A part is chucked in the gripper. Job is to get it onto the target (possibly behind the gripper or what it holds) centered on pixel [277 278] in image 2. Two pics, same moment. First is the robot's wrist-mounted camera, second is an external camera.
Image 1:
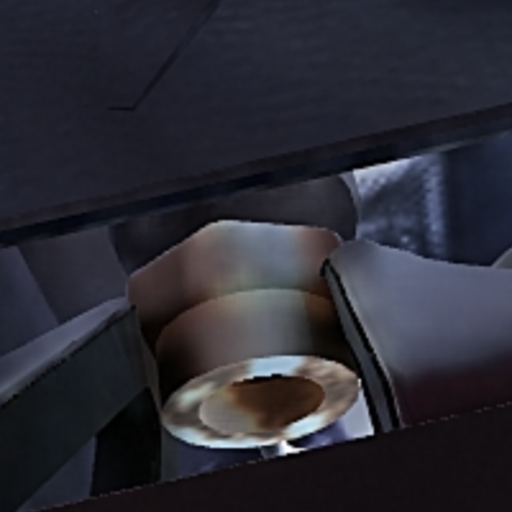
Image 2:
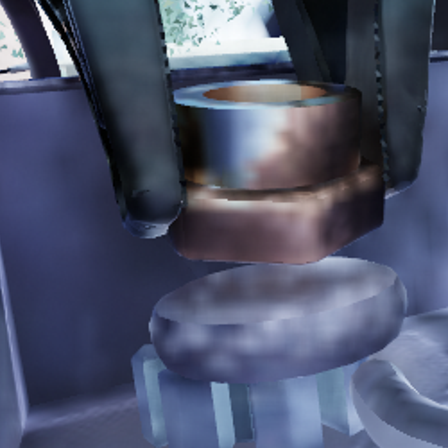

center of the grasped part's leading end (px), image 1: (242, 281)
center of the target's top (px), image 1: (238, 238)
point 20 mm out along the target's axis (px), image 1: (251, 360)
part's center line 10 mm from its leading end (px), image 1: (254, 356)
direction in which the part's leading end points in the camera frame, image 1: [-0.16, -0.79, 0.59]
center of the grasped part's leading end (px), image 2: (270, 223)
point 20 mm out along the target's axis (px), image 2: (258, 118)
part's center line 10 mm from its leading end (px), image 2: (267, 144)
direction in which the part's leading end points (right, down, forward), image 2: [0.00, 0.93, 0.36]
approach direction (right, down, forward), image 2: [0.11, 0.99, 0.12]
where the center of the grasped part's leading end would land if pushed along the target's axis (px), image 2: (277, 279)
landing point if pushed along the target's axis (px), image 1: (237, 241)
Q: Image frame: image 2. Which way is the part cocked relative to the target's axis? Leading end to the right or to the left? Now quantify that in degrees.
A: 4 degrees left
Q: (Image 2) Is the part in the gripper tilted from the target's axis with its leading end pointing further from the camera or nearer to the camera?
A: further
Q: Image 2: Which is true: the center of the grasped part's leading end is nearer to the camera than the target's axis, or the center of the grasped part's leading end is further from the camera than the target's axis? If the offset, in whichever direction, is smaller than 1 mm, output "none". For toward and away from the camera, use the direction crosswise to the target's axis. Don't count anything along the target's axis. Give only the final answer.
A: none
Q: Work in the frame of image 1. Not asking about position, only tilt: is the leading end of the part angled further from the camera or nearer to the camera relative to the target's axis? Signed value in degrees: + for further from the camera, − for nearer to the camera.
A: -15
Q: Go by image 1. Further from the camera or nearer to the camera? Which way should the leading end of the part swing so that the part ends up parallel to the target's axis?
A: further
